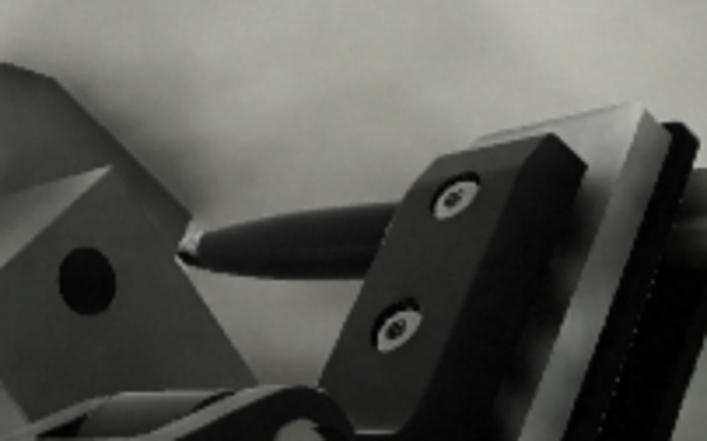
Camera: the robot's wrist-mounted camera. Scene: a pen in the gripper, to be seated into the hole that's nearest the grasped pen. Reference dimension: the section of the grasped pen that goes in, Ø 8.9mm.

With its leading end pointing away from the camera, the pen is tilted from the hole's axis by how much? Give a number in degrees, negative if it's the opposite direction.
+3.2
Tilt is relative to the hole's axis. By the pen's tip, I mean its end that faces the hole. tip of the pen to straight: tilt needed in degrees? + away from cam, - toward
-3.2°
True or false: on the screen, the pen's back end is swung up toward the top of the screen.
False
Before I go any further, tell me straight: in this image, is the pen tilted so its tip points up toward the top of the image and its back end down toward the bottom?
Yes
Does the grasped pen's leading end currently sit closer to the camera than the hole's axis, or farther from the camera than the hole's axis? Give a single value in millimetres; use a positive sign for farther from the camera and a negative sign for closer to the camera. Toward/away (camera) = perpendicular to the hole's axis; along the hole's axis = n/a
+2
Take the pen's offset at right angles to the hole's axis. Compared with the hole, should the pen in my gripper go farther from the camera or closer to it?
It should go closer to the camera.
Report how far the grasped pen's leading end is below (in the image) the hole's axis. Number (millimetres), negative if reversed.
-2
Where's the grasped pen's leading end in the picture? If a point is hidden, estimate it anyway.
[186, 252]
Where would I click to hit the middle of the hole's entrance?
[87, 281]
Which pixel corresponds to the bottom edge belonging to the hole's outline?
[93, 316]
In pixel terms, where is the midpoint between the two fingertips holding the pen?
[627, 192]
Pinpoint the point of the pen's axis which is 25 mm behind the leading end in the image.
[302, 245]
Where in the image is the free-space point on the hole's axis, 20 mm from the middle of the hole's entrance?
[166, 268]
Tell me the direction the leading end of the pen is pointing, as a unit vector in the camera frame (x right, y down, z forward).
[-0.46, 0.14, 0.87]
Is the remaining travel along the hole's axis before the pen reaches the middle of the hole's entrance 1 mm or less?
no
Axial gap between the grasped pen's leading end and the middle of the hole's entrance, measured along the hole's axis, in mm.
23 mm
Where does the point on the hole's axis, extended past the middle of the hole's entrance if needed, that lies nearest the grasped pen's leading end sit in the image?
[179, 266]
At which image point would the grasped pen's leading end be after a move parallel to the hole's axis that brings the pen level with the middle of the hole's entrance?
[94, 269]
